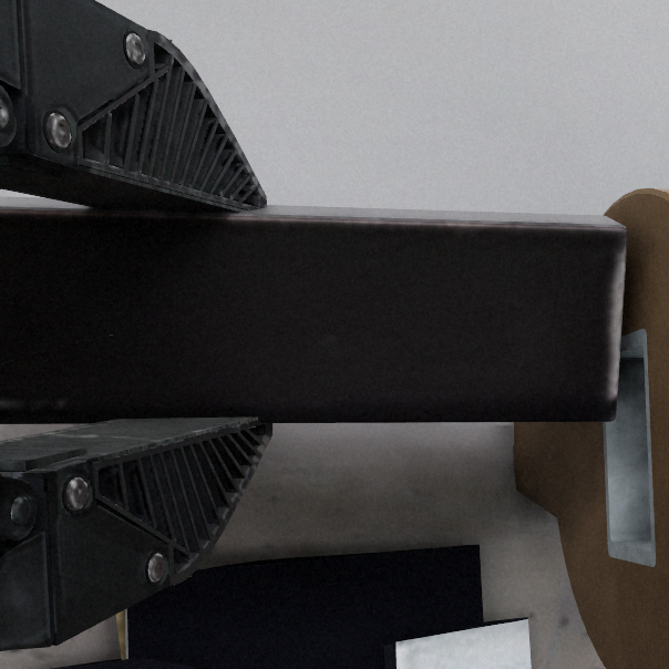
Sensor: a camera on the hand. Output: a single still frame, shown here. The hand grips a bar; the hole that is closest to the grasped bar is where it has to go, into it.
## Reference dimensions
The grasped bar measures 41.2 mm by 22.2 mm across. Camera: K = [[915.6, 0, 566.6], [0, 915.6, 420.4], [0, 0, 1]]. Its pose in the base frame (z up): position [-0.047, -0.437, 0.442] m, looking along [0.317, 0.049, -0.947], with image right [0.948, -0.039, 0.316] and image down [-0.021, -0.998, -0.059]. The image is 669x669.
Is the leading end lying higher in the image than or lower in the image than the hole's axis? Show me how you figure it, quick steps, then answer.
Leading end at [612, 317], hole at [626, 448]
Gap along the axis ≈ 2.9 mm
Pushed straight in, it lands at [625, 317]
Its miss has a component of 131.2 px up in the image
Scale that way ≈ 4.6 px/mm
Offset = 131.2 / 4.6 = 28.5 mm
=> Higher

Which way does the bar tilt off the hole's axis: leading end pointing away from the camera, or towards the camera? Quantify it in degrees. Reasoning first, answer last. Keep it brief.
If it were straight, the bar would be seen about 69° from end-on
It's seen about 78° from end-on
Its tail end leans 78 - 69 = 9° away from the camera, so its leading end points towards the camera
=> Towards, 9°

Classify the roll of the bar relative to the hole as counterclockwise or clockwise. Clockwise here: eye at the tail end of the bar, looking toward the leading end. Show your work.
Across its leading end, its midline runs from [607, 408] to [618, 220]
Matched to the hole, that would run from [613, 412] to [611, 222]
So it's rolled about 21° clockwise
=> Clockwise

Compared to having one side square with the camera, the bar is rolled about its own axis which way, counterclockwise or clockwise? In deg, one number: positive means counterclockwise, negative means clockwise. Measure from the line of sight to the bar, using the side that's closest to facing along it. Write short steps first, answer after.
Across its leading end, its midline runs from [607, 408] to [618, 220]
Square to the camera, that would run from [610, 411] to [614, 220]
So it's rolled about 11° clockwise
=> -11

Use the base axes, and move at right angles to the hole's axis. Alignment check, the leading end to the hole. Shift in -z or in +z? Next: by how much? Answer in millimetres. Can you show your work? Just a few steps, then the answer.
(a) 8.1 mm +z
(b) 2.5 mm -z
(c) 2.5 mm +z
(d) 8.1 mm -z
Move down in the image ≈ 28.6 mm, along [0.00, -1.00, -0.09]
Move away from the camera ≈ -0.1 mm, along [0.00, 0.09, -1.00]
z: 28.6 × -0.09 + -0.1 × -1.0 = -2.5 mm
=> b

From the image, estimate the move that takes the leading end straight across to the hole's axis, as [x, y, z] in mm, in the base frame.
[0.0, -28.4, -2.6]

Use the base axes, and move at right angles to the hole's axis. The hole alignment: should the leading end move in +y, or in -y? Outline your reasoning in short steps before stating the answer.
Move down in the image ≈ 28.6 mm, along [0.00, -1.00, -0.09]
Move away from the camera ≈ -0.1 mm, along [0.00, 0.09, -1.00]
y: 28.6 × -1.0 + -0.1 × 0.09 = -28.6 mm
=> -y

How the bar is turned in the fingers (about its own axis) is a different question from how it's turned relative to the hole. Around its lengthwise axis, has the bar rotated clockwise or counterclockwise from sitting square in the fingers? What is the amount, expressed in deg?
Clockwise, 11°

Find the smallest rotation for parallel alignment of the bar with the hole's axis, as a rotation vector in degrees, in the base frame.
[0, 10, 2]
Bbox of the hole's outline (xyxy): [603, 344, 651, 550]
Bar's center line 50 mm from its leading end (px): [376, 313]
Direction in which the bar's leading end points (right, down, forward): [0.99, 0.00, 0.15]
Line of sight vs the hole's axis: 68°
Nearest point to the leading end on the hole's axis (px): [613, 448]
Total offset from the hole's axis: 28.6 mm
